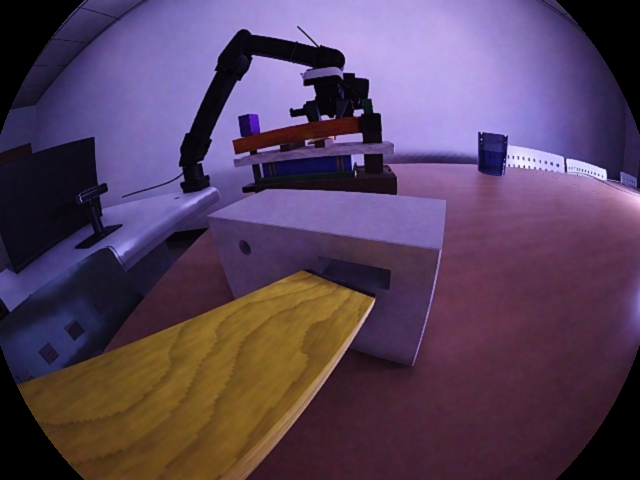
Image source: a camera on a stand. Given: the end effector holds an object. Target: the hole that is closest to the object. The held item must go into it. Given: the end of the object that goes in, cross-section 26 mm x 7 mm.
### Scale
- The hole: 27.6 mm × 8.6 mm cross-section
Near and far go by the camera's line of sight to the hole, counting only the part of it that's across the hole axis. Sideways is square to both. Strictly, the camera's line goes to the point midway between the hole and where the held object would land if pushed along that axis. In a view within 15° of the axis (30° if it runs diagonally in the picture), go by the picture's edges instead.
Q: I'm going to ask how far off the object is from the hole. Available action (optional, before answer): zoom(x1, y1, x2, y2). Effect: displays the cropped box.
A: zoom(120, 190, 410, 480)
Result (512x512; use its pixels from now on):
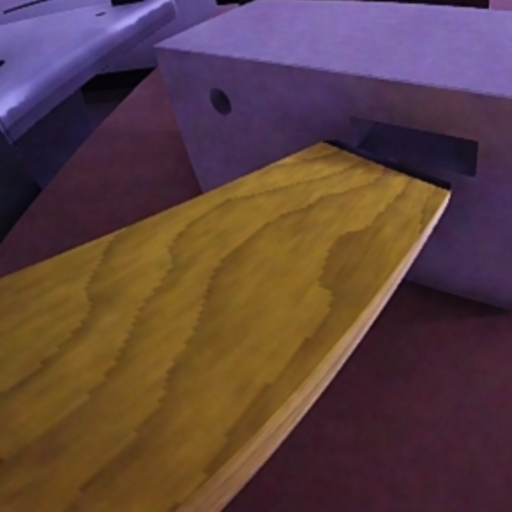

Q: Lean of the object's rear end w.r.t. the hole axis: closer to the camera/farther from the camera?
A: closer

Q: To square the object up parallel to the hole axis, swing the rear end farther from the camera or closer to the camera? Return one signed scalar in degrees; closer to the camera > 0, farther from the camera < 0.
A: -15

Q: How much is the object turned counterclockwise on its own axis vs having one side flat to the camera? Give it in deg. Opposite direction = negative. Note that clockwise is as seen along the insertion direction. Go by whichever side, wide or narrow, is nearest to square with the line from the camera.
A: 30

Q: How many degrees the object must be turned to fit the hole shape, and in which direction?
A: 10° counterclockwise

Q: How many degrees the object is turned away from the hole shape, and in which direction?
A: 10° clockwise

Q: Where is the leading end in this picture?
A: (391, 163)

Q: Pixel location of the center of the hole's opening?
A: (410, 146)

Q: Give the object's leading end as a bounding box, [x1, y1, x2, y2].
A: [335, 138, 452, 190]

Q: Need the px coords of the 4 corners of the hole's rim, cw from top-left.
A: (348, 115), (478, 141), (475, 177), (353, 149)

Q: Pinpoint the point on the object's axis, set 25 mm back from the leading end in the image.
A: (322, 224)

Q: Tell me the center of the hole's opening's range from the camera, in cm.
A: 8.2 cm

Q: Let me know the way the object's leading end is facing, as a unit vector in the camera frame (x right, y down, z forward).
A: [0.46, -0.18, 0.87]

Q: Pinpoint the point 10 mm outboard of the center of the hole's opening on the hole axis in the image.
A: (388, 175)

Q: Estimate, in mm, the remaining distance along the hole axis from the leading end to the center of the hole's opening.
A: 6.9 mm

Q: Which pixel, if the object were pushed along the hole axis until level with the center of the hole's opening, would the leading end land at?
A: (406, 144)
